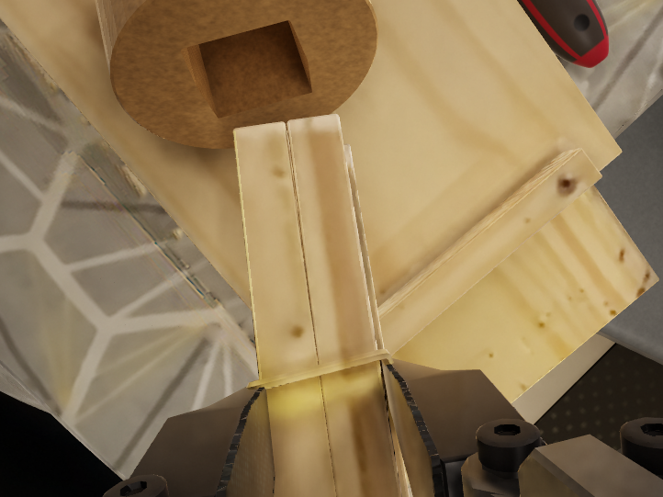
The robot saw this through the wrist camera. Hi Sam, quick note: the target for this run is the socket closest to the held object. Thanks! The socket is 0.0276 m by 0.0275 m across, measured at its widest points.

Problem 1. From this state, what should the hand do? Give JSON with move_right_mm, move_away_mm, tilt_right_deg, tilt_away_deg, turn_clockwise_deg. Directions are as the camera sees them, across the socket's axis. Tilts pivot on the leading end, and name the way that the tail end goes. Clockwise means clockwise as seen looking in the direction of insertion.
{"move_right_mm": -4.7, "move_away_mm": -5.3, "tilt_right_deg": 8, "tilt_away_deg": 0, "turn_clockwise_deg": -1}
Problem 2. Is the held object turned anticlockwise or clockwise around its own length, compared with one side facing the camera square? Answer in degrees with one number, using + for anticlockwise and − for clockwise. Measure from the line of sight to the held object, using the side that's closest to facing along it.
1
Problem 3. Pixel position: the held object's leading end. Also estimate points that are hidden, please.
(296, 148)
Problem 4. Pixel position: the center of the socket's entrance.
(252, 72)
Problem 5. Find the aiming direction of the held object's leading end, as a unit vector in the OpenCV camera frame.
[-0.15, -0.93, 0.33]
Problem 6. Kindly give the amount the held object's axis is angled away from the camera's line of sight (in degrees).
60°
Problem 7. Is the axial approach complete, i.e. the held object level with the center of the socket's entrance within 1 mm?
No
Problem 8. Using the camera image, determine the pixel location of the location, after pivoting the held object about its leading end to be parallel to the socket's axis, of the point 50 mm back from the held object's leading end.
(358, 347)
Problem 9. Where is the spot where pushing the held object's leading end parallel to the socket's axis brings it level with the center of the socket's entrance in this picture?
(275, 81)
